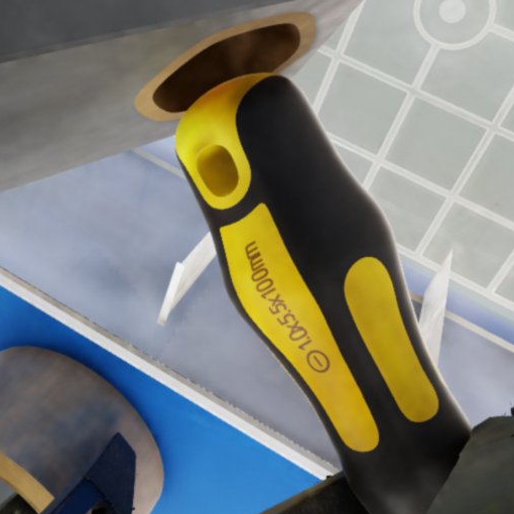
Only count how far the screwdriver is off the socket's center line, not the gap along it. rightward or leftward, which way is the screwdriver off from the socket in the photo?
leftward
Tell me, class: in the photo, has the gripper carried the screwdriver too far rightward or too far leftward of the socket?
It has carried it too far leftward.
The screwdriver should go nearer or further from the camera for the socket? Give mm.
Nearer, 4.7 mm.
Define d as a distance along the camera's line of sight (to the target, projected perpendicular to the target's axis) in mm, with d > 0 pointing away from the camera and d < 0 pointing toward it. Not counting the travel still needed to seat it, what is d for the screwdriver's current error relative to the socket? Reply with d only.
4.7
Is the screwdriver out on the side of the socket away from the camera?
Yes
